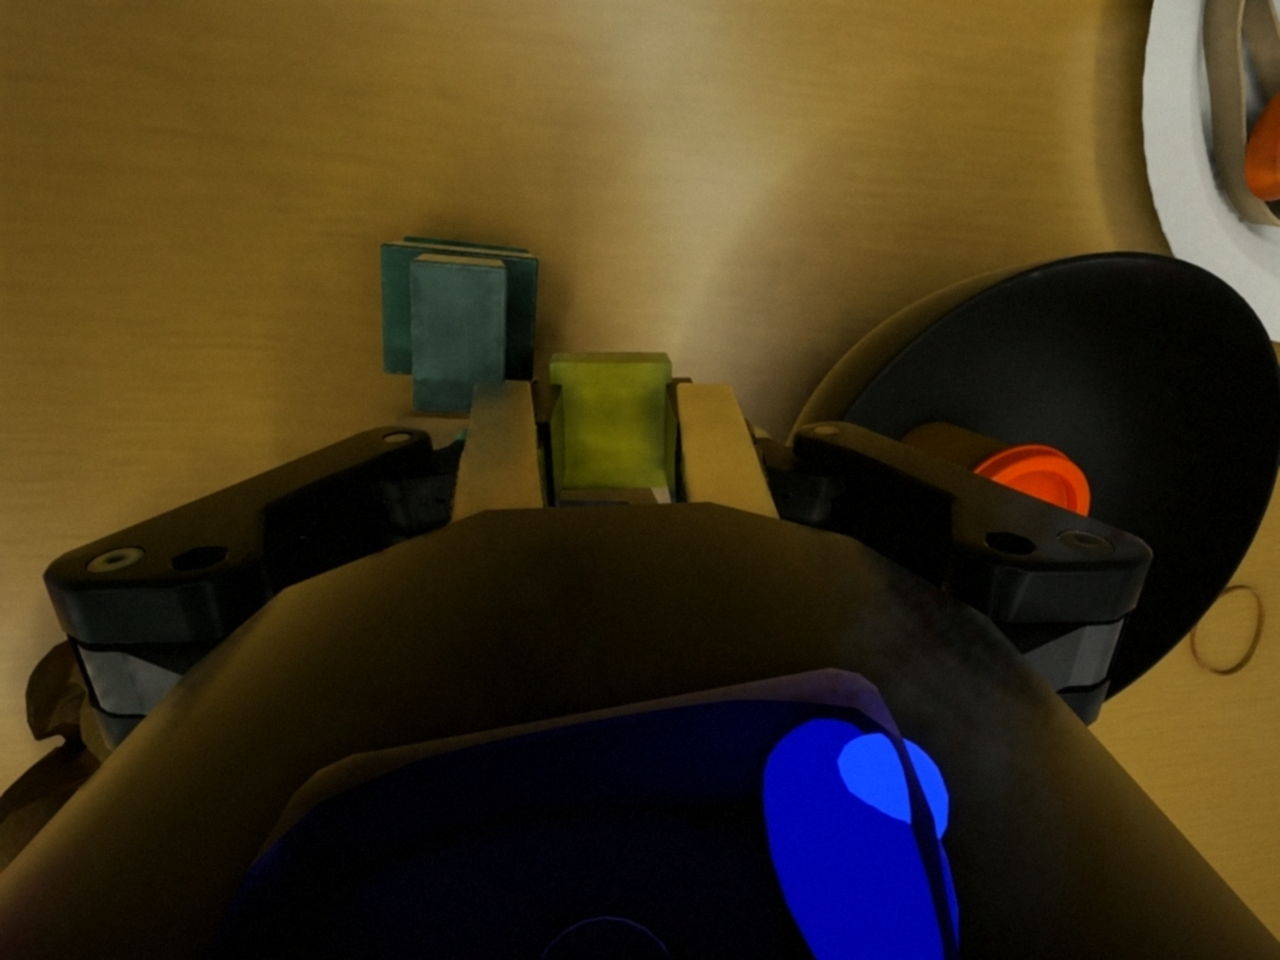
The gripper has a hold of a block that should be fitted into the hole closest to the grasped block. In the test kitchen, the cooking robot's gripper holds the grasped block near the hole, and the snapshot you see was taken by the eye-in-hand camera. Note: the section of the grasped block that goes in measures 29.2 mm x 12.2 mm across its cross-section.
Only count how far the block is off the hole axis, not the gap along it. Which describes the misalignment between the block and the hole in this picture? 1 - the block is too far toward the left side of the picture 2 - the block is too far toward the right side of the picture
2
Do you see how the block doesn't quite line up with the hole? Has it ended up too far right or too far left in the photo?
It's ended up too far right.
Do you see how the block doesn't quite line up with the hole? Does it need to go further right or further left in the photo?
It needs to go further left.
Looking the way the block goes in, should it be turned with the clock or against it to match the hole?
Against it
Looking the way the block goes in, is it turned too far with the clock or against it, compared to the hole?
With it
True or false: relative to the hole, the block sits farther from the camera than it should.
True
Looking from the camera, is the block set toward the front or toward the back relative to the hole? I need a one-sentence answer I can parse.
It is set toward the back.
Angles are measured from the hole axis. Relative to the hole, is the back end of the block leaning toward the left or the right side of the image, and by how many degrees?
Toward the left side, 5.4 degrees
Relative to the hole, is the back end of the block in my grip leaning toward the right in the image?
No
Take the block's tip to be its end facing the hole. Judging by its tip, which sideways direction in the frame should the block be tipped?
Left
